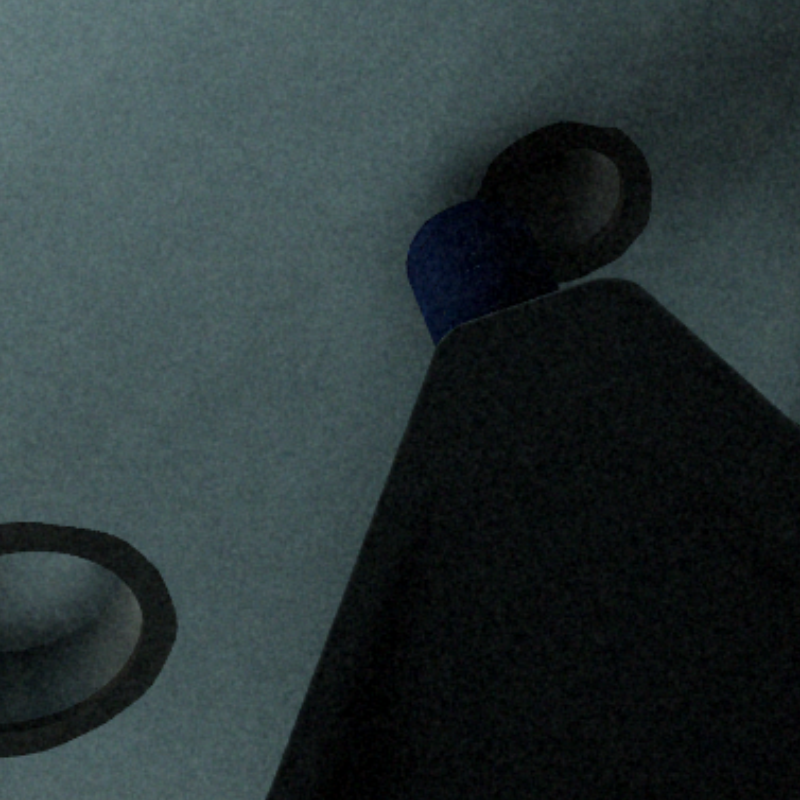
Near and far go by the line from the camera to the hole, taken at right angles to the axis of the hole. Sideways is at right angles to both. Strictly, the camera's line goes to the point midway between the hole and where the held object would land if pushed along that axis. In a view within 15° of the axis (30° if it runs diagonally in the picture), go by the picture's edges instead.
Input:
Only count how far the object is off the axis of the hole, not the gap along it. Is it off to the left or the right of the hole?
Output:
left
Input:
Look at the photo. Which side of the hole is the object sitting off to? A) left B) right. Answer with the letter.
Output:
A
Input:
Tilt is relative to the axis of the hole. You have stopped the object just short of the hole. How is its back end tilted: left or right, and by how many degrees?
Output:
Left, 2.9°
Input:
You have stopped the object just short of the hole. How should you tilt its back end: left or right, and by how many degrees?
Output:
Right, 2.9°
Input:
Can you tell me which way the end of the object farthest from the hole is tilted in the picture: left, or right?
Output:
Left
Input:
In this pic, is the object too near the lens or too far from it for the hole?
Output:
Too near
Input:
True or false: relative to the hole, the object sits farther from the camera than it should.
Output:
False
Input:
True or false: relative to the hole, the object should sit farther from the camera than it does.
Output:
True
